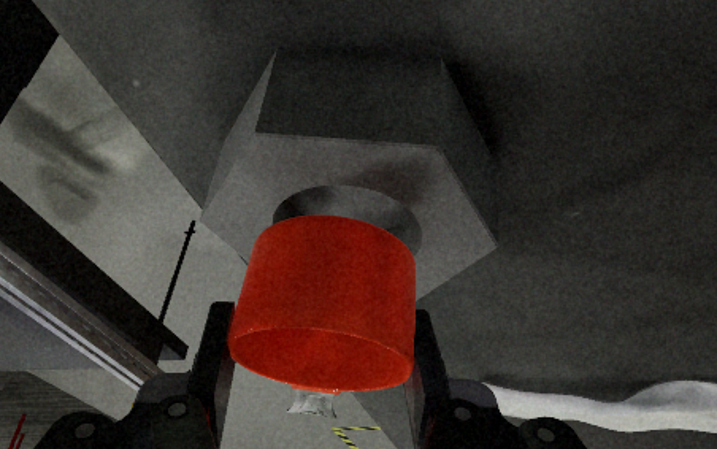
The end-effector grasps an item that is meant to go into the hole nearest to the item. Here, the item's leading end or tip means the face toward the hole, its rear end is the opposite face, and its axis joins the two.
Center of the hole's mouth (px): x=346, y=234
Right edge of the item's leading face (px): x=413, y=266
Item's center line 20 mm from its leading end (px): x=327, y=314
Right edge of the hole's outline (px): x=421, y=245
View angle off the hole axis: 54°
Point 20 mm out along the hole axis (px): x=340, y=282
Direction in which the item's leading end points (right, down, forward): [0.11, -0.87, 0.49]
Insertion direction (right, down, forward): [0.10, -0.82, 0.56]
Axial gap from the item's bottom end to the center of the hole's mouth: 21.0 mm
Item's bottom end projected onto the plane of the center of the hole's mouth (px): x=342, y=203
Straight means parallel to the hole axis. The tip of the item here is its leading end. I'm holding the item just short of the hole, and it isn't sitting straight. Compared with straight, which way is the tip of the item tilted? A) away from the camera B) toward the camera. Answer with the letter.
B
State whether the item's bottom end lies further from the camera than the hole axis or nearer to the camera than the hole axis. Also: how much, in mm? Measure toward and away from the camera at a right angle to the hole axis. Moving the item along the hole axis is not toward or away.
Nearer, 17.3 mm
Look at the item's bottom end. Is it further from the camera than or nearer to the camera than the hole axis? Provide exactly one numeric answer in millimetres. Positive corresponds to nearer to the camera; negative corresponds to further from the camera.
17.3
